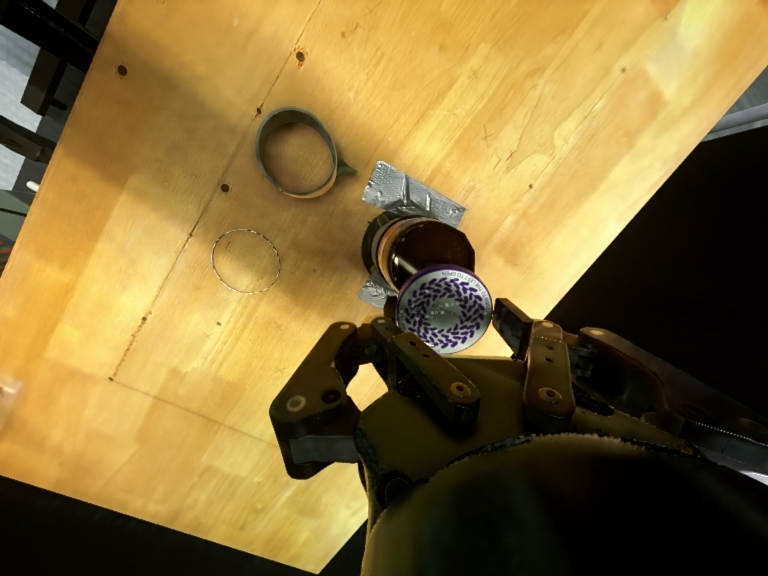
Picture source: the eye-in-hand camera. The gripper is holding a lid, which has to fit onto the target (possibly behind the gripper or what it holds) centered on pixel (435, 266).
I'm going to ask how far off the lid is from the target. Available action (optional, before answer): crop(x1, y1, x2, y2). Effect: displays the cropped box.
crop(330, 200, 560, 430)
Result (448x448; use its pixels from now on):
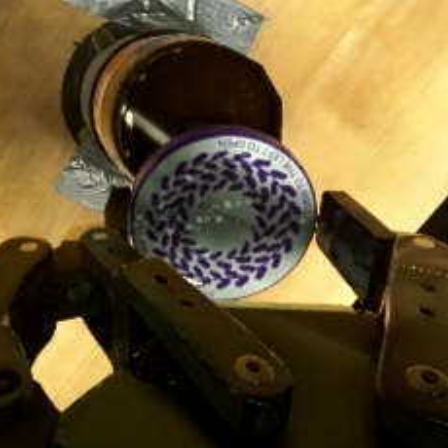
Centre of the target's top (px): (206, 129)
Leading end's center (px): (217, 212)
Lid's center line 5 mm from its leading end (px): (220, 218)
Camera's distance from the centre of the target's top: 16.6 cm
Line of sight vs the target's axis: 20 degrees
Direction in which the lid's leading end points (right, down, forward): [0.07, -0.31, 0.95]
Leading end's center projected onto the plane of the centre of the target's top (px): (210, 205)
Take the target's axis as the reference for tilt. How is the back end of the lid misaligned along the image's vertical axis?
Tilted down
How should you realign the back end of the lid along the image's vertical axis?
Tilt it up
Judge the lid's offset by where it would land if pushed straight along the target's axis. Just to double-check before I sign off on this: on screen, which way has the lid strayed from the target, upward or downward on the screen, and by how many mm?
Downward, 30 mm
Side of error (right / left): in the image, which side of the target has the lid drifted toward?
Right
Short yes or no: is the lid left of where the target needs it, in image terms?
No
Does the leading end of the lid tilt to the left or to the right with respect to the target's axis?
Right
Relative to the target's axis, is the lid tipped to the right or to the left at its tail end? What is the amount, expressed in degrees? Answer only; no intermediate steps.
Left, 9 degrees
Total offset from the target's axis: 30 mm
